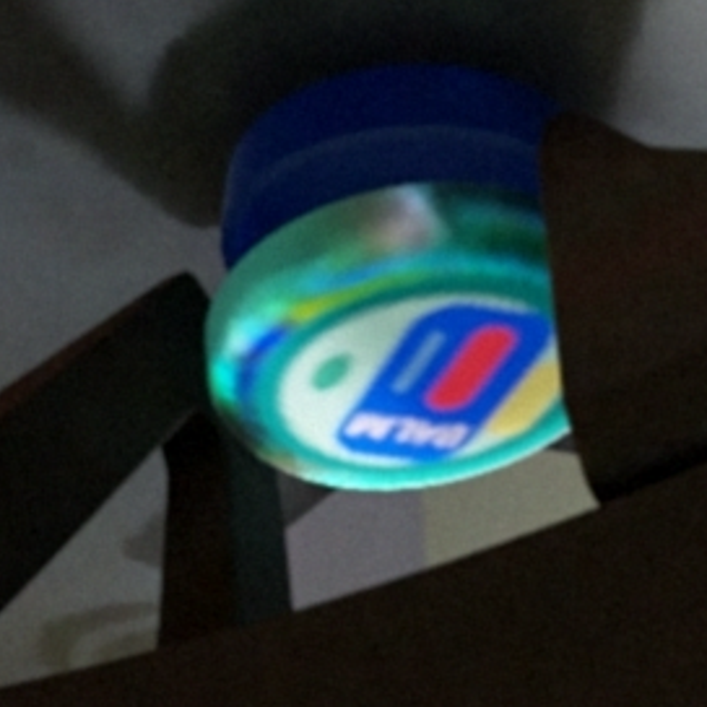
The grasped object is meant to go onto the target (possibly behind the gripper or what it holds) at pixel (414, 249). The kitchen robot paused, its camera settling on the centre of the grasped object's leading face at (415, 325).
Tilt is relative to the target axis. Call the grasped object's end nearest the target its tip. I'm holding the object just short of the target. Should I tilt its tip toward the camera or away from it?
Toward the camera.

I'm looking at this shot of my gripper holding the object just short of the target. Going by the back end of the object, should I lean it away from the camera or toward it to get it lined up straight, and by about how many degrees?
Away from the camera, 5°

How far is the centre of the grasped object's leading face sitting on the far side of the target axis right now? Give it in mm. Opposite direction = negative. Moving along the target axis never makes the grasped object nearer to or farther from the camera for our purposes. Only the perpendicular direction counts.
1.6

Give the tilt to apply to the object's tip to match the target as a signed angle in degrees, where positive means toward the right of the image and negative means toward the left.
+7°

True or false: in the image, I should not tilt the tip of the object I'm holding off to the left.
True
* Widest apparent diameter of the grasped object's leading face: 414 px
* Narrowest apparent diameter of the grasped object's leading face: 249 px
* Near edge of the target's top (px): (408, 124)
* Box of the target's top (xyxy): [219, 125, 608, 348]
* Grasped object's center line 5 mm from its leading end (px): (424, 370)
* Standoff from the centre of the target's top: 7.1 mm
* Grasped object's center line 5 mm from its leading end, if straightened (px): (417, 374)
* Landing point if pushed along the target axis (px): (412, 260)
